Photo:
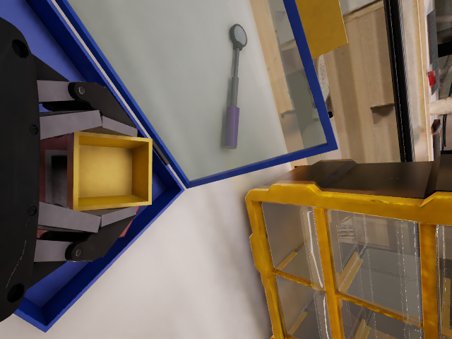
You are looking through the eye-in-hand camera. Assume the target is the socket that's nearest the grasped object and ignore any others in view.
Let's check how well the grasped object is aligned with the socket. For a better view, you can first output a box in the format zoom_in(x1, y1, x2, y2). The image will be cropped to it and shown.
zoom_in(10, 70, 190, 250)
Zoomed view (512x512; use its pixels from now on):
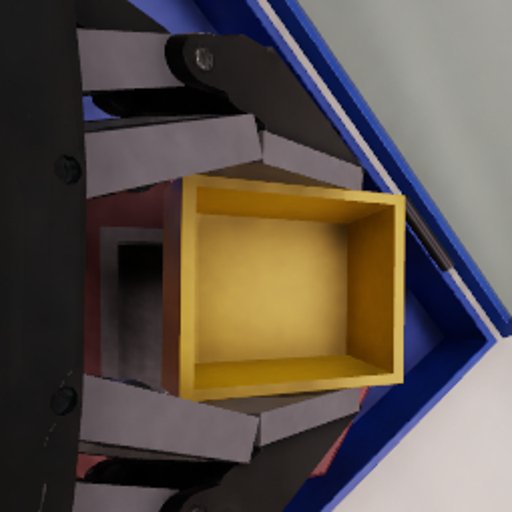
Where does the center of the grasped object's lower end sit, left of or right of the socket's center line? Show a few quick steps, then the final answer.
Leading end at (272, 288), socket at (227, 331)
Gap along the axis ≈ 25.0 mm
Pushed straight in, it lands at (243, 289)
Its miss has a component of 15.6 px right
Scale that way ≈ 4.02 px/mm
Offset = 15.6 / 4.02 = 3.9 mm
Answer: Right
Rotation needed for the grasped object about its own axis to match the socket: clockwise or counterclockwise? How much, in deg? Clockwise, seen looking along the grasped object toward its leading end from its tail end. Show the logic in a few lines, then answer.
Across its leading end, its midline runs from (271, 379) to (273, 198)
Matched to the socket, that would run from (273, 379) to (270, 198)
So it's rolled about 1° clockwise
Answer: Counterclockwise, 1 degree
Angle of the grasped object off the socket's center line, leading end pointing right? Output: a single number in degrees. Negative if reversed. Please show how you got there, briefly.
Leading end at (272, 288)
20 mm back along its center line: (293, 288)
If it were straight, that would be at (299, 288)
The difference has a component of 5.9 px left
At about 4.56 px/mm, that's 5.9 / 4.56 = 1.3 mm
Its tail end leans asin(1.3 / 20) = 4° that way, so its leading end points right
Answer: 4
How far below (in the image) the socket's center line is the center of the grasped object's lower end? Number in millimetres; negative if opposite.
-11.6
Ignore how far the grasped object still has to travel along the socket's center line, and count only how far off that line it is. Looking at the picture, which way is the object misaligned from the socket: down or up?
Up
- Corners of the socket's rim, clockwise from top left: (117, 240), (316, 246), (318, 406), (119, 433)
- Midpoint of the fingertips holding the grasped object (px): (312, 288)
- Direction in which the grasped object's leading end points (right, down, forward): [-0.65, 0.01, 0.76]
